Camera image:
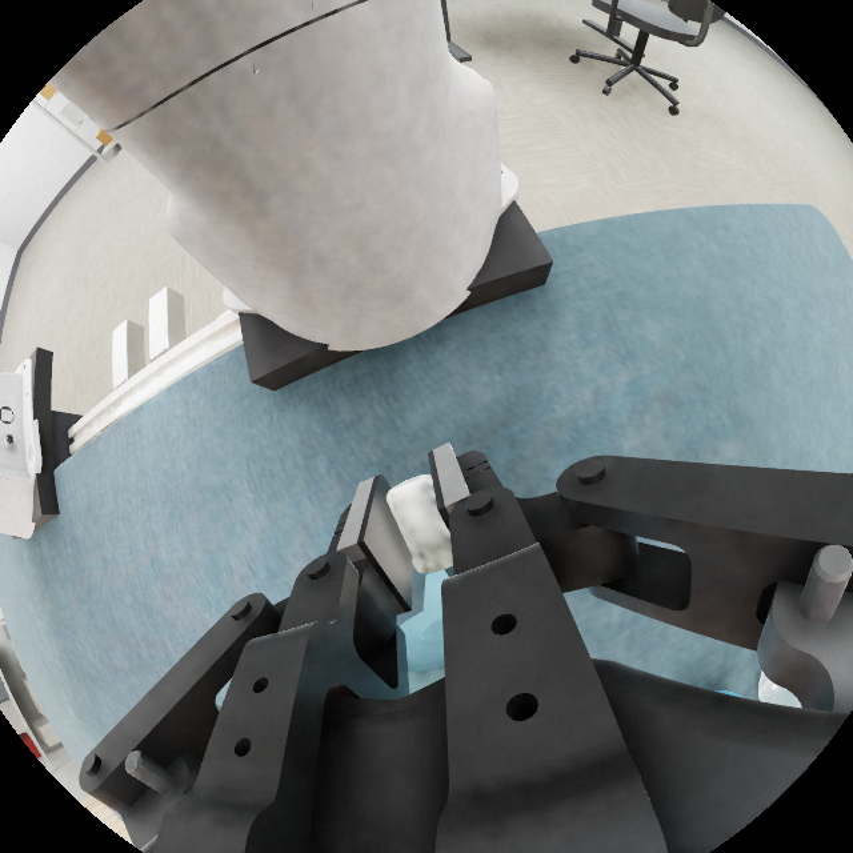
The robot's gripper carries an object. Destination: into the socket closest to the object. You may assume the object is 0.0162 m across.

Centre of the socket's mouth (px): (447, 625)
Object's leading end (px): (442, 557)
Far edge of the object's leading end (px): (437, 548)
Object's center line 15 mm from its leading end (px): (420, 510)
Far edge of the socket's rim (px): (444, 616)
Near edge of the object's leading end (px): (449, 567)
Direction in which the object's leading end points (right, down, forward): [0.41, 0.91, 0.04]
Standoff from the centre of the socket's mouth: 24 mm
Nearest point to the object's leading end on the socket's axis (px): (417, 561)
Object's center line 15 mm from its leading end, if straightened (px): (421, 508)
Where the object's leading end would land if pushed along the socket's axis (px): (475, 626)
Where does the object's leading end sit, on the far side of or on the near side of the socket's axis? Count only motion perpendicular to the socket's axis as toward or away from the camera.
Near side
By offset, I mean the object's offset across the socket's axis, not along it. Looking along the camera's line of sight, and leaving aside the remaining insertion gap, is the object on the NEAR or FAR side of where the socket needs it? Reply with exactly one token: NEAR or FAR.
NEAR
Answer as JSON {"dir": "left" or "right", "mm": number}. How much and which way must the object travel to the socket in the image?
{"dir": "left", "mm": 7}
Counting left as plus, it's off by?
-7 mm
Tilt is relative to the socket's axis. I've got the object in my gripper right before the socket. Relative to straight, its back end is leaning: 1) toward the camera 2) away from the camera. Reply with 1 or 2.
1
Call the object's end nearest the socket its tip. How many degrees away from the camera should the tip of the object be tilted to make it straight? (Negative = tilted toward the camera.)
-10°
